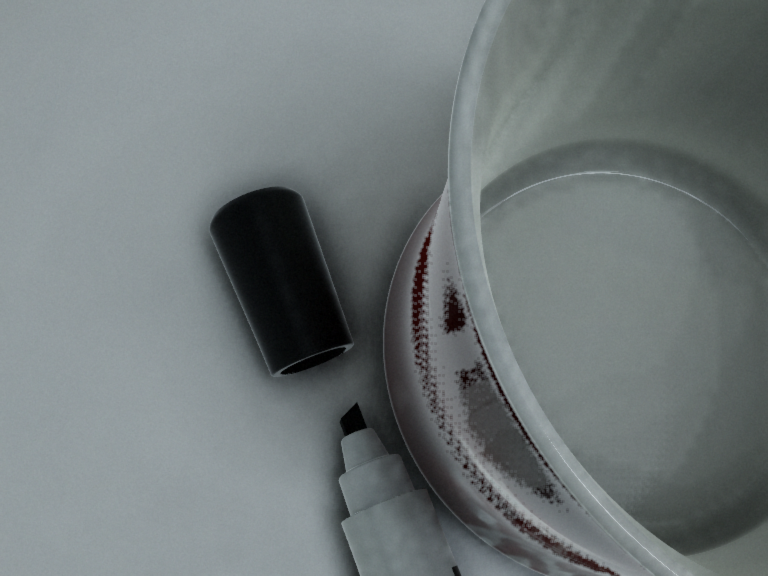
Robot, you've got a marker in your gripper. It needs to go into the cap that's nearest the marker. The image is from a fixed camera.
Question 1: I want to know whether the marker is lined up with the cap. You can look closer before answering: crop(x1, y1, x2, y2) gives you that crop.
crop(180, 266, 490, 576)
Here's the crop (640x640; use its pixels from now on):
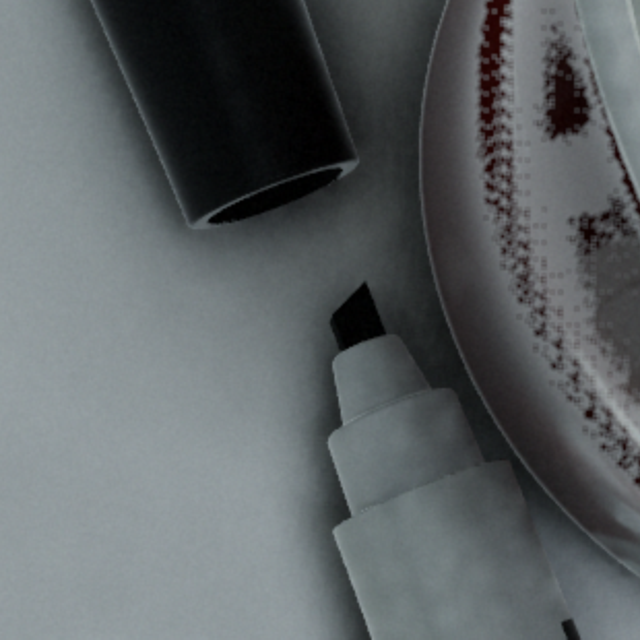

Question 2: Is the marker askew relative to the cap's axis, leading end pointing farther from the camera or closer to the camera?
Farther

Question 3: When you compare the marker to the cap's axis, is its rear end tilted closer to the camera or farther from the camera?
Closer

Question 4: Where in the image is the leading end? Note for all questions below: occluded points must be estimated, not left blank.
[348, 289]

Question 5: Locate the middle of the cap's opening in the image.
[274, 195]

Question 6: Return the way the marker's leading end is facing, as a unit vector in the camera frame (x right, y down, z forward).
[-0.37, -0.87, 0.33]

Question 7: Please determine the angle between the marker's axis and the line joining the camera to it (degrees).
77 degrees

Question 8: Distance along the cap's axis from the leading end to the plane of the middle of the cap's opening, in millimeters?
10.3 mm

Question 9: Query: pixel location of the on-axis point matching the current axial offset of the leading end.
[314, 301]

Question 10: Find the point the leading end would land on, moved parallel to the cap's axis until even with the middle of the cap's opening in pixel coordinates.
[308, 184]
